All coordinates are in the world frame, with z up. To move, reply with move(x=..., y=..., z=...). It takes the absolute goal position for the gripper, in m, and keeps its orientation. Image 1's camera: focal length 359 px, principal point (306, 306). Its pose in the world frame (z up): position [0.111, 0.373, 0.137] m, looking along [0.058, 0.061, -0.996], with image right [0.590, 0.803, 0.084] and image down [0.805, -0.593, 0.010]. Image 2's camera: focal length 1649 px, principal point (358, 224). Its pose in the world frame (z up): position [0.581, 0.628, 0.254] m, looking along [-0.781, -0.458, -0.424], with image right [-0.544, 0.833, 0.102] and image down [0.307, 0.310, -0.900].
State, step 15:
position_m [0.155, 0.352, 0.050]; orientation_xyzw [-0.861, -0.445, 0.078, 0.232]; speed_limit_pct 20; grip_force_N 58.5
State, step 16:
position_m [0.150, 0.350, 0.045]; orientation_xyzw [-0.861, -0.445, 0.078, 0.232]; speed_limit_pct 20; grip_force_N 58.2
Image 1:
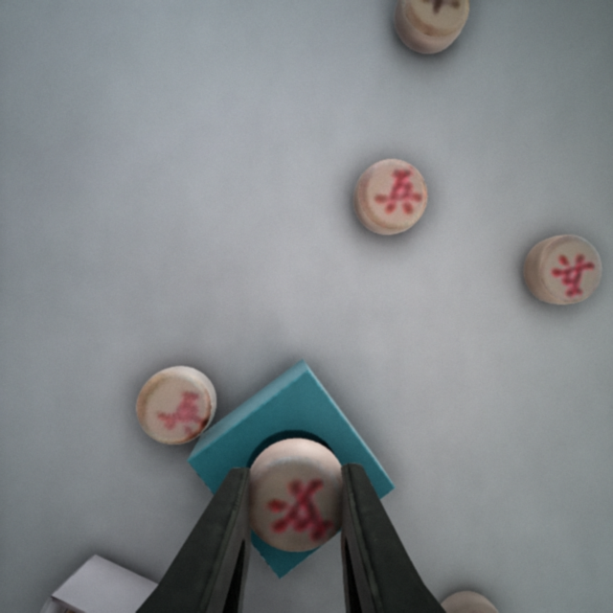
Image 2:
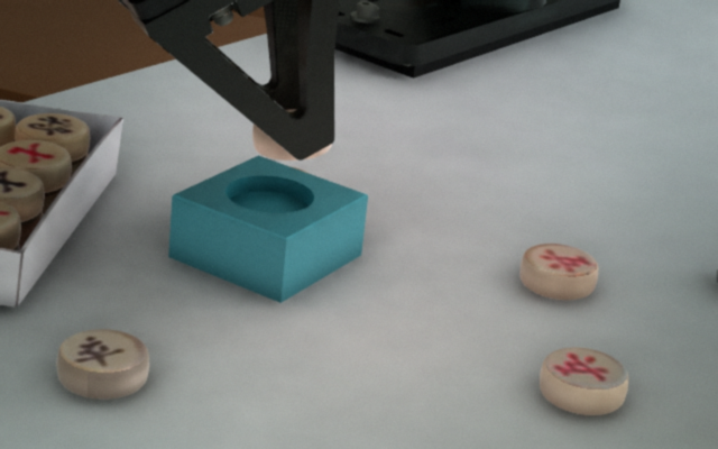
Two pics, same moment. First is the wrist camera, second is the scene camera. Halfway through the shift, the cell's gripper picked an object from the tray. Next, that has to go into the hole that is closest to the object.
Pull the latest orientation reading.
[-0.861, -0.445, 0.078, 0.232]
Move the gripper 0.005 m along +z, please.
move(x=0.150, y=0.350, z=0.050)
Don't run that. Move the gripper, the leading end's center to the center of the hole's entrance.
move(x=0.155, y=0.346, z=0.028)
